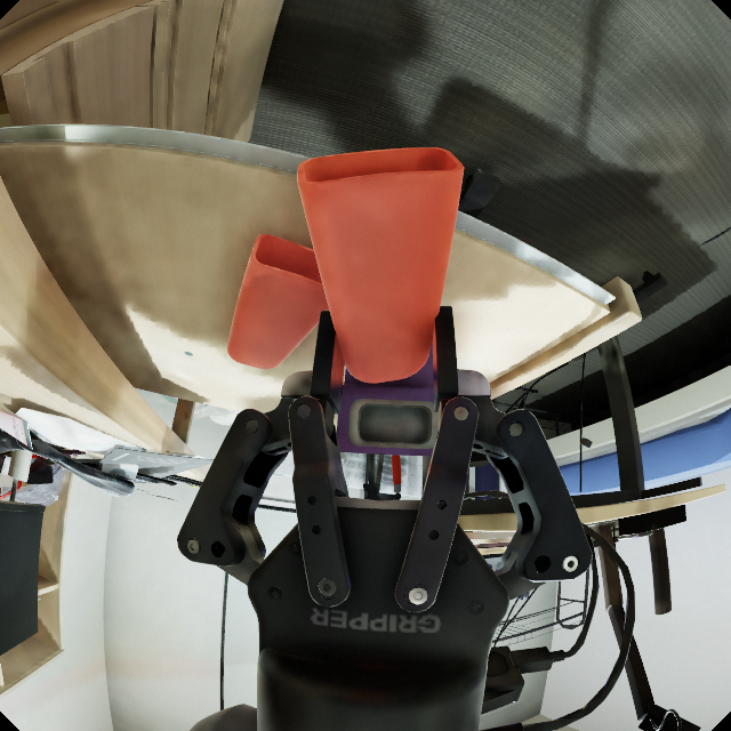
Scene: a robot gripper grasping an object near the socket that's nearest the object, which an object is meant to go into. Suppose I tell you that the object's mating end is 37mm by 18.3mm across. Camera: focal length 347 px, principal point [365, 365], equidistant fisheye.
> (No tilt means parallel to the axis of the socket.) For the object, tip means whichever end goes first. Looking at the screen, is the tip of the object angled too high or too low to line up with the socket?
Too low
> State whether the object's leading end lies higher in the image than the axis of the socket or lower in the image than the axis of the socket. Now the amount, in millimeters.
Higher, 25.7 mm
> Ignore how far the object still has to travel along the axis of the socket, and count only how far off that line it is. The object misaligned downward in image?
No
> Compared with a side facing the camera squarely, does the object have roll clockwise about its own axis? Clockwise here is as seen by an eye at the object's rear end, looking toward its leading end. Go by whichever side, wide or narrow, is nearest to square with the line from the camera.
No
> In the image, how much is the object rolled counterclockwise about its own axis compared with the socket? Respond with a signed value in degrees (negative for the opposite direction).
12
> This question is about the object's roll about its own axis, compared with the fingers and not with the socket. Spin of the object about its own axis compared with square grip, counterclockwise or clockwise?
Counterclockwise
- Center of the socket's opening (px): [395, 423]
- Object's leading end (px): [386, 369]
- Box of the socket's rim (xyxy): [356, 402, 432, 444]
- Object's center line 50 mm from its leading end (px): [384, 295]
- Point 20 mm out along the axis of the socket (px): [396, 422]
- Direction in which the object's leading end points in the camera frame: [0.06, 0.56, 0.82]
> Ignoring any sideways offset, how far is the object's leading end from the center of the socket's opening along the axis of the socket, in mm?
Hard to tell when looking along the axis: about 15 to 34 mm. A look from the side would settle it.
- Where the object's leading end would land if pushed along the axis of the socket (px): [385, 376]
